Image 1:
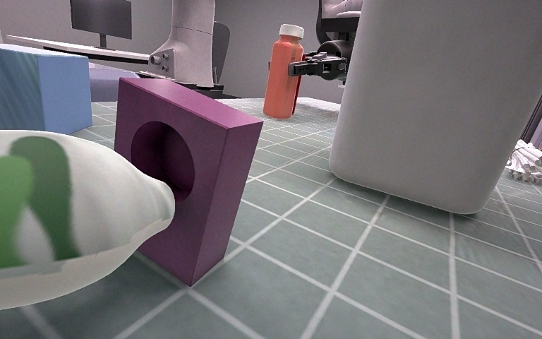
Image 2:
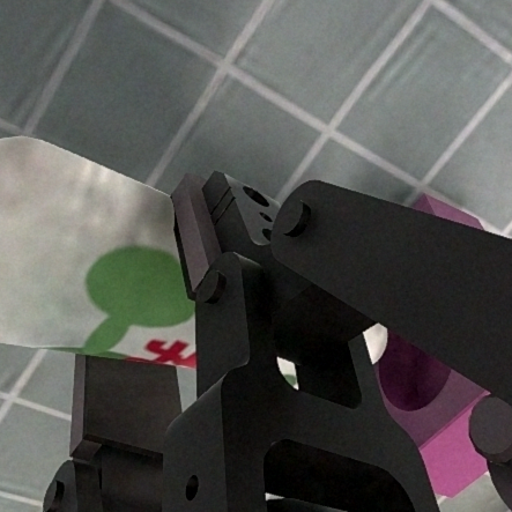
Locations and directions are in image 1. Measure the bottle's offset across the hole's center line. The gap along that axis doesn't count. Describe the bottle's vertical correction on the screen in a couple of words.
Move it up
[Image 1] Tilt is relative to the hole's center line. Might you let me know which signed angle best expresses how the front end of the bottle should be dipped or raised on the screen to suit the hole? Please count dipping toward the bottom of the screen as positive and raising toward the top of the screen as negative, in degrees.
-17°
